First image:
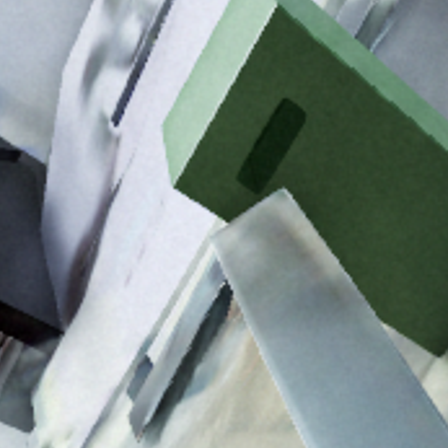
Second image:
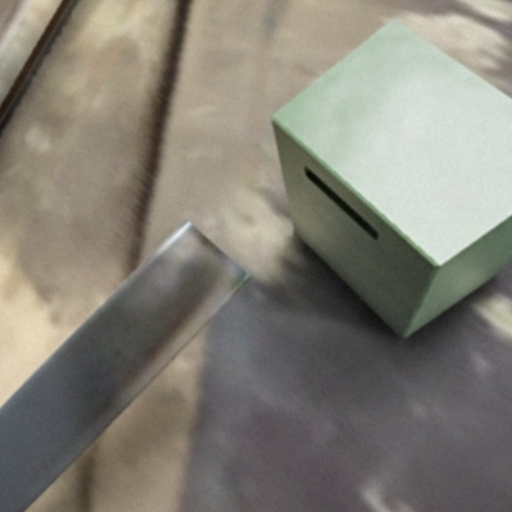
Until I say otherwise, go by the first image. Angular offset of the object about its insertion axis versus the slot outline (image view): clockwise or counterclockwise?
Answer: clockwise
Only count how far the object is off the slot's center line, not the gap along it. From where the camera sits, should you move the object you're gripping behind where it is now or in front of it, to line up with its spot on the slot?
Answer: In front
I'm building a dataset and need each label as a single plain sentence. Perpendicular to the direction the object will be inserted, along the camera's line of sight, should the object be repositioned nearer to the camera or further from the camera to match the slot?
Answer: It should be repositioned nearer to the camera.
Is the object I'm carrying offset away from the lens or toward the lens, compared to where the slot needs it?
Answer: It's offset away from the lens.
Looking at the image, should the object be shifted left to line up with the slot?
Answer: No
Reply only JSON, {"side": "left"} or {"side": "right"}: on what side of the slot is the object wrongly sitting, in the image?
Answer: {"side": "left"}
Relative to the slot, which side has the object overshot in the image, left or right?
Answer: Left
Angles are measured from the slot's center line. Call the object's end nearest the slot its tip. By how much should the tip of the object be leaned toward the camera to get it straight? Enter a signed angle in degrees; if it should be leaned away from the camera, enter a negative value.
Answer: 3°
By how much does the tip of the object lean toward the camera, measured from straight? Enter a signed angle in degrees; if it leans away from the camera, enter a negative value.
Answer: -3°
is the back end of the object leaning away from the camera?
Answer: no
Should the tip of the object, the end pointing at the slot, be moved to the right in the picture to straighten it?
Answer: Yes
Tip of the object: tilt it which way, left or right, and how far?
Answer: 7° to the right
